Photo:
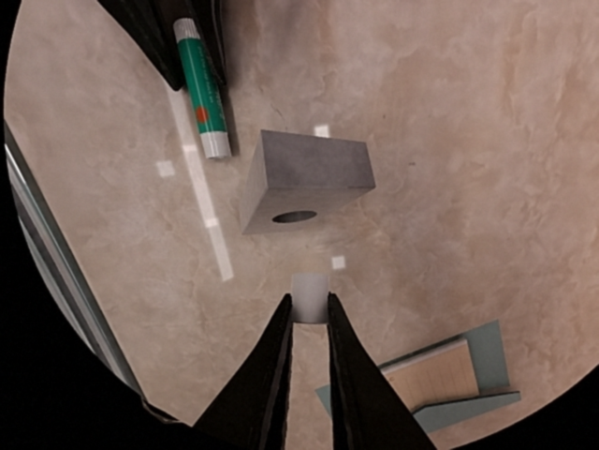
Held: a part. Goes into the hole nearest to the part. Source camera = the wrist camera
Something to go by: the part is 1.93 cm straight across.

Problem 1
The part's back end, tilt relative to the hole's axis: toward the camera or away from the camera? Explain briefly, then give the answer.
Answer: Leading end at (310, 276)
20 mm back along its center line: (309, 318)
If it were straight, that would be at (316, 316)
The difference has a component of 2.4 px toward the camera
At about 0.54 px/mm, that's 2.4 / 0.54 = 4.4 mm
Its back end leans asin(4.4 / 20) = 13° that way, so its leading end points away from the camera
Answer: Toward
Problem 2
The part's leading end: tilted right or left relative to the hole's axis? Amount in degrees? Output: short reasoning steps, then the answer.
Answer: Leading end at (310, 276)
20 mm back along its center line: (309, 318)
If it were straight, that would be at (316, 316)
The difference has a component of 7.5 px left
At about 2.03 px/mm, that's 7.5 / 2.03 = 3.7 mm
Its back end leans asin(3.7 / 20) = 11° that way, so its leading end points right
Answer: Right, 11 deg
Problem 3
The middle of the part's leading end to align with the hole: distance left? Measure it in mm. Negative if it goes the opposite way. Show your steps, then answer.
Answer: Leading end at (310, 276), hole at (294, 217)
Gap along the axis ≈ 32.5 mm
Pushed straight in, it lands at (301, 216)
Its miss has a component of 7.1 px right
Scale that way ≈ 1.81 px/mm
Offset = 7.1 / 1.81 = 3.9 mm
Answer: 3.9
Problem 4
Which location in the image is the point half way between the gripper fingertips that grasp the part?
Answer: (309, 301)
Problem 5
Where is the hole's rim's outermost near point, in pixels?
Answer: (293, 211)
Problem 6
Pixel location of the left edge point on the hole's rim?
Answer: (272, 220)
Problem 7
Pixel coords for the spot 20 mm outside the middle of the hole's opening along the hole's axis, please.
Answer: (299, 253)
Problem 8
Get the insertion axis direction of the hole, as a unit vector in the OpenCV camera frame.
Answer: [-0.14, -0.97, 0.19]
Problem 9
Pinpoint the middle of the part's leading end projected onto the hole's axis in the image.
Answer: (303, 277)
